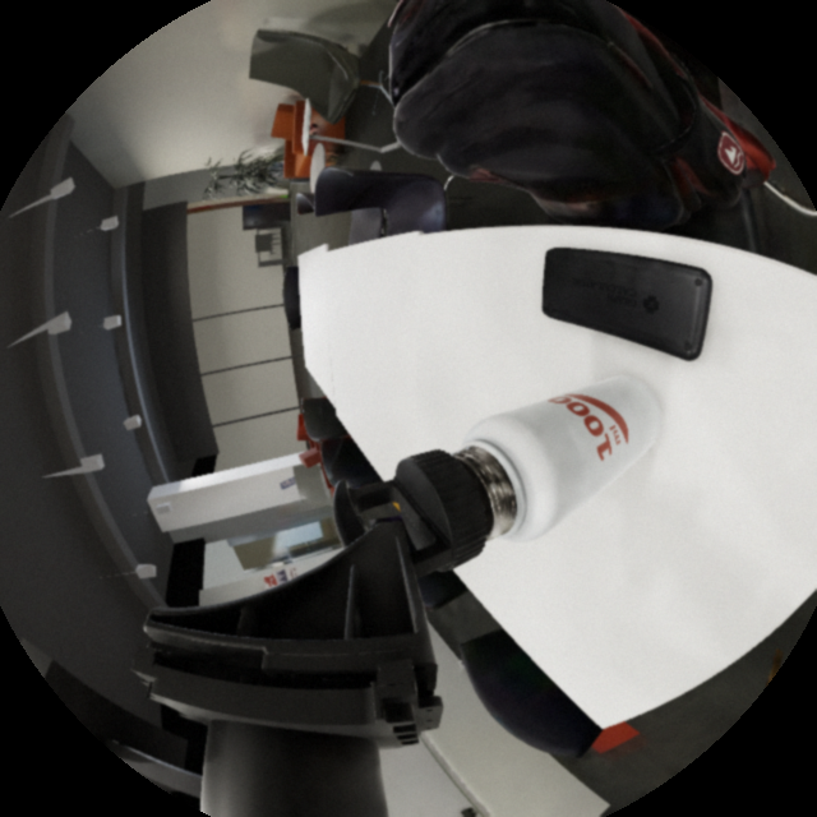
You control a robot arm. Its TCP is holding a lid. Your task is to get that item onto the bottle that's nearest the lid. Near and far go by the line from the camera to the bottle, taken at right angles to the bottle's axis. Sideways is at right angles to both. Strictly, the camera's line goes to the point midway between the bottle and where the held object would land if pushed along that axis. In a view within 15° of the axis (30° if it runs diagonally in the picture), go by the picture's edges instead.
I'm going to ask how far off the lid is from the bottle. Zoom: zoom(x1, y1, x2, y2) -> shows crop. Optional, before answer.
zoom(300, 380, 550, 630)
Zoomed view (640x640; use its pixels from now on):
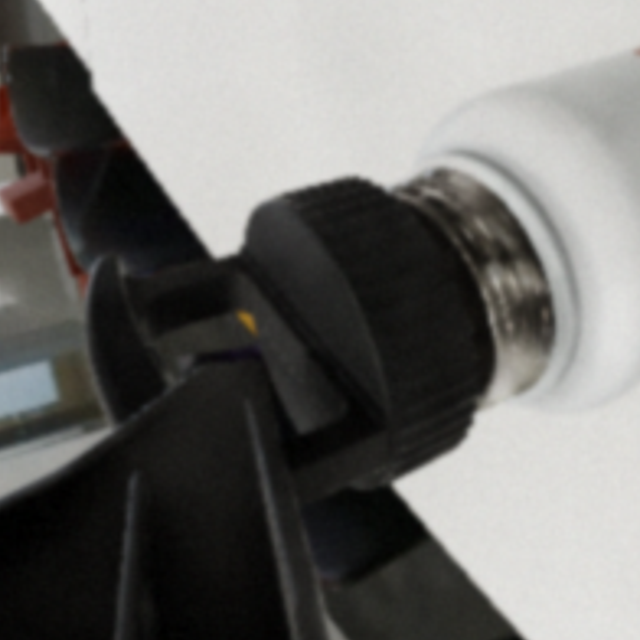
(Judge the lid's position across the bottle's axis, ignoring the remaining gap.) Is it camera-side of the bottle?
Yes.
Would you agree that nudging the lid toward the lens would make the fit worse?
Yes
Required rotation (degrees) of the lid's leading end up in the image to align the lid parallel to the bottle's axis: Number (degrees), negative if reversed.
+2
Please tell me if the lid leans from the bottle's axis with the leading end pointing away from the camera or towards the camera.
Towards
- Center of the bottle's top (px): [416, 307]
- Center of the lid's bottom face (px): [388, 318]
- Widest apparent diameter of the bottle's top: 237 px
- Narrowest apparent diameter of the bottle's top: 121 px
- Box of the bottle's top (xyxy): [350, 193, 497, 415]
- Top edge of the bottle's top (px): [368, 197]
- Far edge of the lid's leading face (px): [337, 339]
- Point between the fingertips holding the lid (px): [232, 403]
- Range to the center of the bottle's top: 19.5 cm
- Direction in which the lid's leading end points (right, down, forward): [0.90, -0.20, 0.39]
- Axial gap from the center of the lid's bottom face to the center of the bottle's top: 10.7 mm
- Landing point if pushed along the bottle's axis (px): [425, 301]
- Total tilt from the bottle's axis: 3°
